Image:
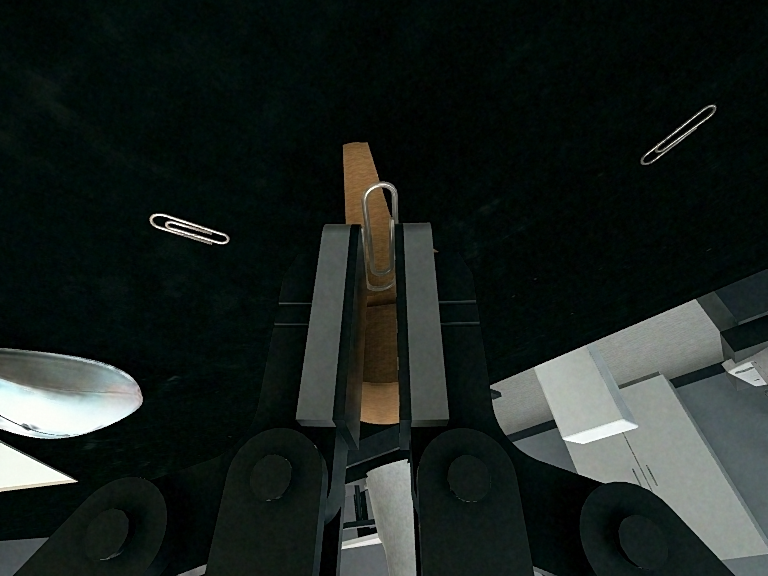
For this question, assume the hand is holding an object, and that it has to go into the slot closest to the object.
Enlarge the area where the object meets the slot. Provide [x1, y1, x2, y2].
[280, 150, 490, 360]
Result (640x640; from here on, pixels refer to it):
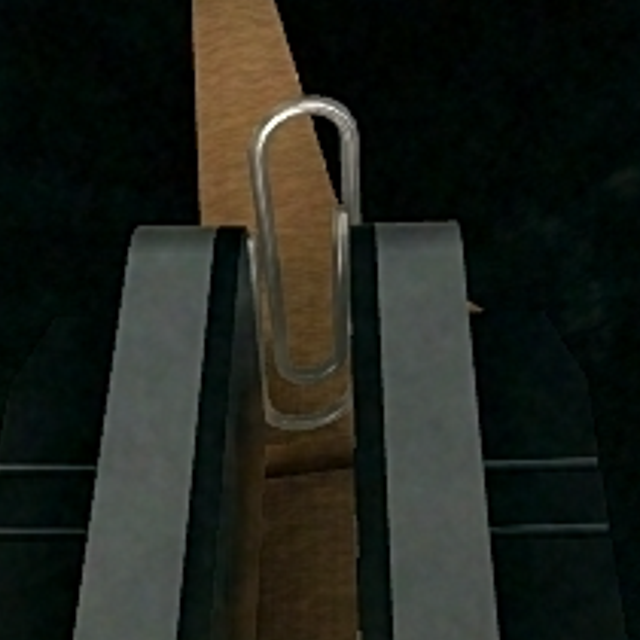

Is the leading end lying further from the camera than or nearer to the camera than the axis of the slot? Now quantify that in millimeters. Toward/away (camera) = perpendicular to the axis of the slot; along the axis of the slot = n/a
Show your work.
Leading end at [312, 426], slot at [312, 456]
Gap along the axis ≈ 8.5 mm
Pushed straight in, it lands at [313, 485]
Its miss has a component of 28.4 px nearer to the camera
Scale that way ≈ 10.23 px/mm
Offset = 28.4 / 10.23 = 2.8 mm
=> nearer, 2.8 mm

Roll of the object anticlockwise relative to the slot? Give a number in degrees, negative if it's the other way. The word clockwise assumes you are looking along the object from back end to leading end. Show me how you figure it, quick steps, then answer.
Across its leading end, its midline runs from [271, 435] to [352, 416]
Matched to the slot, that would run from [270, 431] to [353, 420]
So it's rolled about 7° anticlockwise
=> 7

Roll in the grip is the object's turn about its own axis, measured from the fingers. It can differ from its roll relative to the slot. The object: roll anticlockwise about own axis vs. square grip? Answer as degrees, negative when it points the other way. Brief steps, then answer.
Across its leading end, its midline runs from [271, 435] to [352, 416]
Square in the fingers, that would run from [269, 426] to [354, 425]
So it's rolled about 16° anticlockwise
=> 16

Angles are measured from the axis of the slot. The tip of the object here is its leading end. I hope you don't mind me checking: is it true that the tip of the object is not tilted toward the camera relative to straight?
No

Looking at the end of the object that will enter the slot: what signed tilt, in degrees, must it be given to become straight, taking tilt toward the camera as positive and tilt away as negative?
-5°

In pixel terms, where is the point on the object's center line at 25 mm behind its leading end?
[296, 158]

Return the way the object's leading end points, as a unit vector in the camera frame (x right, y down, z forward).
[0.03, 0.64, 0.76]

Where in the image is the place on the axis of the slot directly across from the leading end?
[310, 396]
